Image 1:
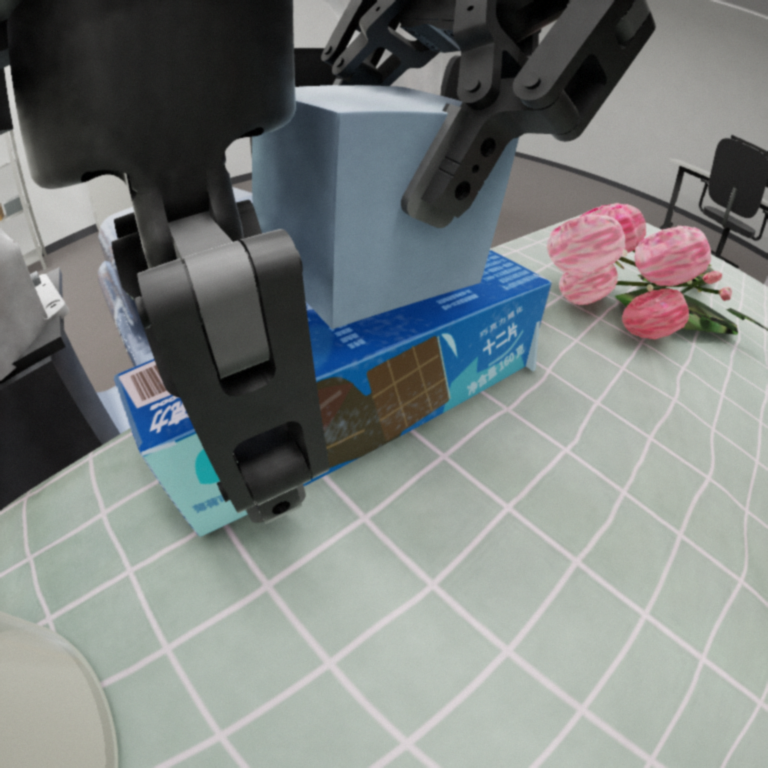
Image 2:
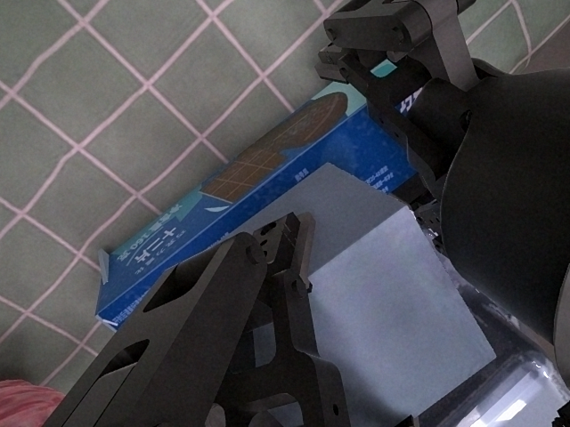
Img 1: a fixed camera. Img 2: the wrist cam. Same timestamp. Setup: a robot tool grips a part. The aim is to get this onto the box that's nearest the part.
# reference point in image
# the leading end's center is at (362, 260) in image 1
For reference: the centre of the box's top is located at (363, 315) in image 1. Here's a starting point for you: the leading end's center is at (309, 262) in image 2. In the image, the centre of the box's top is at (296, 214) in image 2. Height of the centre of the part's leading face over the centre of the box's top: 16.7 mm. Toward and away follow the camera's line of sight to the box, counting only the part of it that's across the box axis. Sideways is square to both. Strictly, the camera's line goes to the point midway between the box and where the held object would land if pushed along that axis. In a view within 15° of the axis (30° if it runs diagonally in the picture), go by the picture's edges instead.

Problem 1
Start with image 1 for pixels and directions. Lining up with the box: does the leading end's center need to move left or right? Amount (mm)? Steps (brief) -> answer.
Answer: Leading end at (362, 260), box at (363, 315)
Gap along the axis ≈ 16.7 mm
Pushed straight on, it lands at (363, 293)
Its miss has a component of 0.2 px left
Scale that way ≈ 2.27 px/mm
Offset = 0.2 / 2.27 = 0.1 mm
=> Right, 0.1 mm
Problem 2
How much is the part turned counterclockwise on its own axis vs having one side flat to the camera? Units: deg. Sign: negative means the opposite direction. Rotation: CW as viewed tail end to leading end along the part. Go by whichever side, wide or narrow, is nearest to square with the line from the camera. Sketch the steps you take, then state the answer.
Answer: Across its leading end, its midline runs from (282, 282) to (429, 245)
Square to the camera, that would run from (277, 256) to (447, 268)
So it's rolled about 33° counterclockwise
=> 33
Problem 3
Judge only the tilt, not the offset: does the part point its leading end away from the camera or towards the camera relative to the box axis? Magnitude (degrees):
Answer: Away, 6°
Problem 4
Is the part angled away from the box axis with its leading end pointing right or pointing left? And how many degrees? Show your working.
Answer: Leading end at (362, 260)
50 mm back along its center line: (372, 150)
If it were straight, that would be at (362, 147)
The difference has a component of 9.7 px right
At about 2.64 px/mm, that's 9.7 / 2.64 = 3.7 mm
Its tail end leans asin(3.7 / 50) = 4° that way, so its leading end points left
=> Left, 4°
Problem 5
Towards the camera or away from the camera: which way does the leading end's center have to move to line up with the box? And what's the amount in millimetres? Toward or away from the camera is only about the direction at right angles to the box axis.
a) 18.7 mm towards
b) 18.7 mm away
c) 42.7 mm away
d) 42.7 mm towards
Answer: a
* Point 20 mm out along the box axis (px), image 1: (363, 272)
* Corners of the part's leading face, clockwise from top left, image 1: (254, 245), (389, 216), (480, 283), (322, 333)
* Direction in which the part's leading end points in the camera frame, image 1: [-0.09, 0.67, 0.74]
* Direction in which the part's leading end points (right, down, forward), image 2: [-0.22, -0.29, 0.93]
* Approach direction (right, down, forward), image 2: [-0.30, -0.37, 0.88]
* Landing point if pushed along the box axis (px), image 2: (297, 247)
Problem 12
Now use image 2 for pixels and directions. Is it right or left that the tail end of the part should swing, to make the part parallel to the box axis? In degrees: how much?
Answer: 0°
